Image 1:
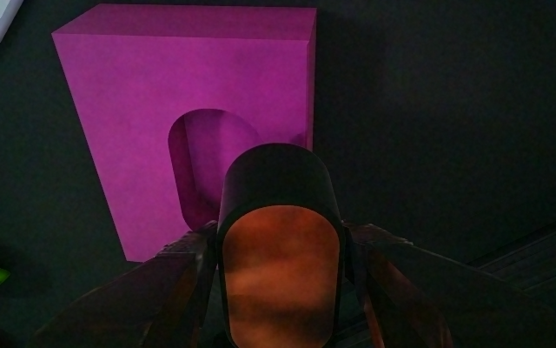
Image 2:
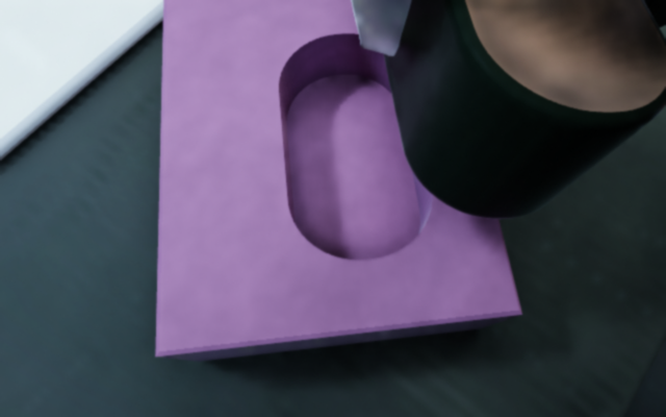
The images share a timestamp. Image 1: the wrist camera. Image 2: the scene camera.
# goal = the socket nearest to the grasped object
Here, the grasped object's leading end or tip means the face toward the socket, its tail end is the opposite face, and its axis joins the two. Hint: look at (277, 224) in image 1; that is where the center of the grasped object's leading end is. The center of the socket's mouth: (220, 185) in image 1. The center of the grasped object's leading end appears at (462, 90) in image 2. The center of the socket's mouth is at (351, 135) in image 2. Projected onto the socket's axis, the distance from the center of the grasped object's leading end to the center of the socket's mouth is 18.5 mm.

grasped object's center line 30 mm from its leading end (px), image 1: (281, 284)
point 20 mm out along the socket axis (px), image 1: (207, 218)
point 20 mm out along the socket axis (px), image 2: (353, 93)
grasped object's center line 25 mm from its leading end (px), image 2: (514, 2)
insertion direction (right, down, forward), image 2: [0.02, 0.34, 0.94]
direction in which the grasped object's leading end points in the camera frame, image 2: [-0.15, 0.44, 0.89]
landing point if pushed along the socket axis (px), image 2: (445, 130)
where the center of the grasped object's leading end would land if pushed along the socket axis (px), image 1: (284, 192)
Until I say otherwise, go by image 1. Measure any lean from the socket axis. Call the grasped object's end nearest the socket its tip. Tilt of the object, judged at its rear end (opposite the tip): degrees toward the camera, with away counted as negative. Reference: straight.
8°
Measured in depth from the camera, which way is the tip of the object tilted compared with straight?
Away from the camera
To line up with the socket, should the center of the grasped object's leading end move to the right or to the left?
left
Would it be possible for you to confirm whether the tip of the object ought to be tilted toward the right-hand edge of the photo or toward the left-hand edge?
It ought to be tilted toward the right-hand edge.
